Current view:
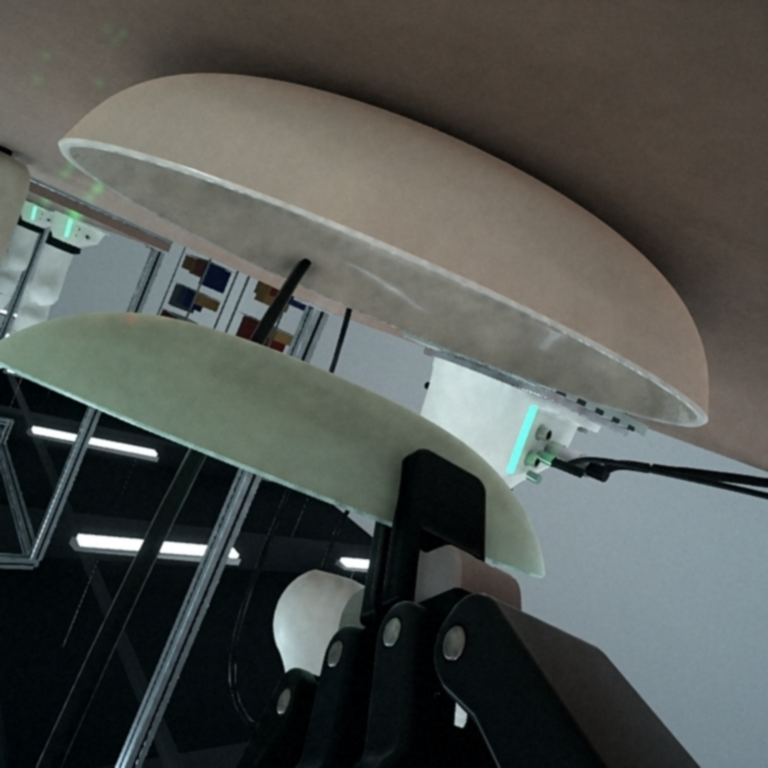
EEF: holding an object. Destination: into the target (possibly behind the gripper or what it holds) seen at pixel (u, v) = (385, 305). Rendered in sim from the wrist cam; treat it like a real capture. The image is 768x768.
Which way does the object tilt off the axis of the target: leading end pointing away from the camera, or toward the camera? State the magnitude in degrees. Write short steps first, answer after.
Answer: If it were straight, the object would be seen about 96° from end-on
It's seen about 84° from end-on
Its back end leans 96 - 84 = 12° toward the camera, so its leading end points away from the camera
Answer: away, 12°

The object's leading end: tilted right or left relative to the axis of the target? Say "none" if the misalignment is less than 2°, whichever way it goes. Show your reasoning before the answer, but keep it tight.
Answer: Leading end at (312, 391)
30 mm back along its center line: (281, 465)
If it were straight, that would be at (282, 463)
The difference has a component of 0.0 px right
At about 2.67 px/mm, that's 0.0 / 2.67 = 0.0 mm
Its back end leans asin(0.0 / 30) = 0° that way
Answer: none

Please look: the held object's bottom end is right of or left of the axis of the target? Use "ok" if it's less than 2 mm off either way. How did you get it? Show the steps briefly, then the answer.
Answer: Leading end at (312, 391), target at (385, 305)
Gap along the axis ≈ 38.4 mm
Pushed straight in, it lands at (351, 298)
Its miss has a component of 33.3 px left
Scale that way ≈ 2.84 px/mm
Offset = 33.3 / 2.84 = 11.7 mm
Answer: left

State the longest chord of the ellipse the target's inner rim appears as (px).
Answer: 682 px

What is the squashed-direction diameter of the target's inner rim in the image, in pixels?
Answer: 67 px

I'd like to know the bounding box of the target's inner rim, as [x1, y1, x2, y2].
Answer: [67, 146, 696, 423]
